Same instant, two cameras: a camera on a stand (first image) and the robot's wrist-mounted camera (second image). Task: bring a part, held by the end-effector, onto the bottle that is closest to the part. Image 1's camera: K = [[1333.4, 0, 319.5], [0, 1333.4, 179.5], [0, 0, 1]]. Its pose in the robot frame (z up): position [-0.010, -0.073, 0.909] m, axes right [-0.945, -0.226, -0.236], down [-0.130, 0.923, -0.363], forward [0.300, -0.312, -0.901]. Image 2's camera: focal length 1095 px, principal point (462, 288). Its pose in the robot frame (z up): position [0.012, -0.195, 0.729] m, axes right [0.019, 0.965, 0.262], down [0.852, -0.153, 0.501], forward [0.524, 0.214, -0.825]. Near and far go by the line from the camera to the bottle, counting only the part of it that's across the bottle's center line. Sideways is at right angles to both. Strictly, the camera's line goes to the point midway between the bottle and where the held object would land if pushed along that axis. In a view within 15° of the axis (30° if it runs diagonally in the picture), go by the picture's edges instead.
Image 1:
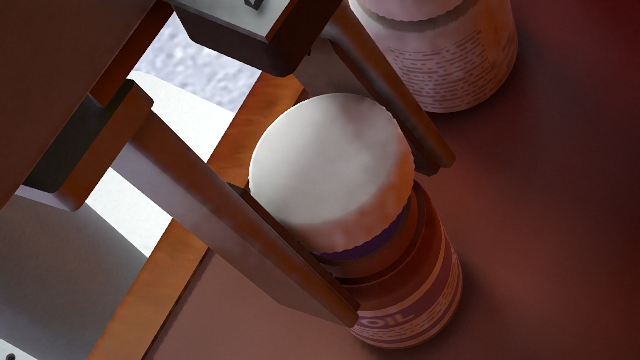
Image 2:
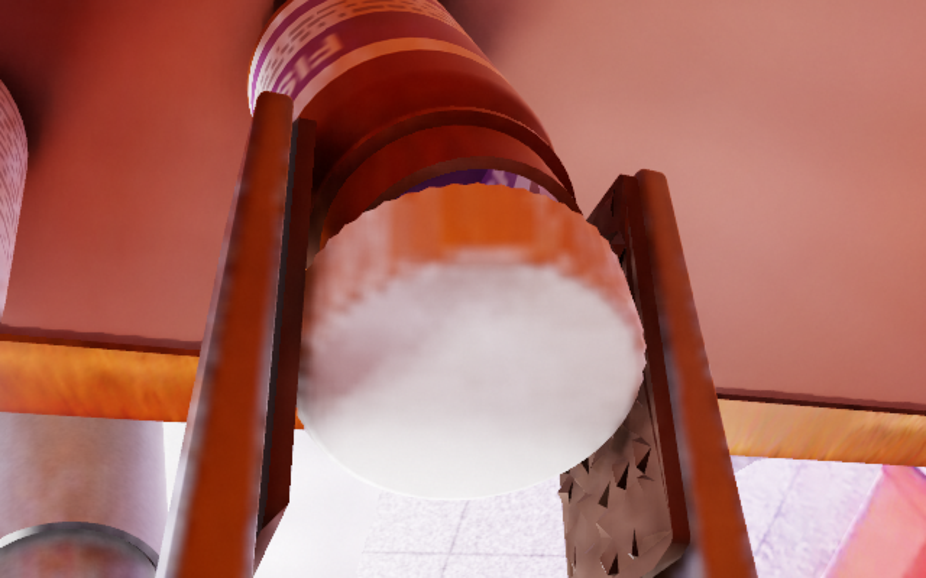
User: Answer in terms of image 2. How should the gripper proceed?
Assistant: Swing the part's tail end 12° right and 5° towards the camera, pivoting on its leading end. Move the part 3 mm right. Then push it straight on.
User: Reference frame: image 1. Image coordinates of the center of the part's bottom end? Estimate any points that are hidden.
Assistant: (338, 182)
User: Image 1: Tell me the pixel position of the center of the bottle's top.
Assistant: (345, 203)
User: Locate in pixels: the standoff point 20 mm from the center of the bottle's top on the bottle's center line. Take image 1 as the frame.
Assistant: (326, 172)
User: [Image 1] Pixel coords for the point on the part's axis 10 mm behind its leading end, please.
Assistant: (323, 159)
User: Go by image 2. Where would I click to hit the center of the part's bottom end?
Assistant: (461, 321)
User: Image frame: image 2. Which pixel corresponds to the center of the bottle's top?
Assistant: (465, 280)
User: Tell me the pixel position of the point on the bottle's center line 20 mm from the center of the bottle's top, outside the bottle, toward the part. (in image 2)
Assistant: (518, 378)
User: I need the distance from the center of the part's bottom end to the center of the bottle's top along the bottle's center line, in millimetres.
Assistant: 7
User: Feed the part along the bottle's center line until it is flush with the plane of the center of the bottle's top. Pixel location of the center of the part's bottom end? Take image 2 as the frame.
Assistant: (445, 289)
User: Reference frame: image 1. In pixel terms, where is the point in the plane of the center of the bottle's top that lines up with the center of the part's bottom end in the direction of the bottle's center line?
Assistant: (344, 193)
